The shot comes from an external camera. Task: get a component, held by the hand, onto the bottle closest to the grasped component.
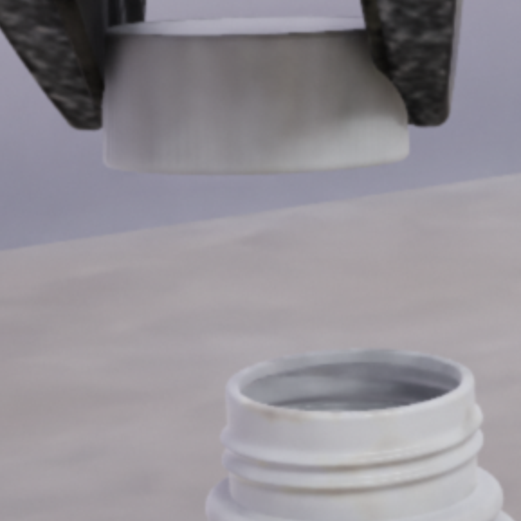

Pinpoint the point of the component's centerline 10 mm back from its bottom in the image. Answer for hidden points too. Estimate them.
[253, 53]
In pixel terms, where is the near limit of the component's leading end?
[255, 174]
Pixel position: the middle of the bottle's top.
[349, 380]
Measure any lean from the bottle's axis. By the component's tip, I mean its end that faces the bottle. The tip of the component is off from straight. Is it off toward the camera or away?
toward
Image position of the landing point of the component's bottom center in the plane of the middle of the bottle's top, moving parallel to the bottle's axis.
[266, 413]
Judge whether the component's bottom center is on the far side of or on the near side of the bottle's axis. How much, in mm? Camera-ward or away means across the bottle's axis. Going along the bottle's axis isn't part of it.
10.6 mm to the near side
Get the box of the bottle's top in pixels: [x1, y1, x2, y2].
[225, 347, 473, 414]
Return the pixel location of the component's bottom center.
[256, 159]
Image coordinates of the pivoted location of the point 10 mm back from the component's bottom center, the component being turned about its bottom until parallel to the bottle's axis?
[251, 55]
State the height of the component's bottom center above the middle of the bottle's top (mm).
24.8
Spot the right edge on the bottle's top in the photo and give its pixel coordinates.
[475, 375]
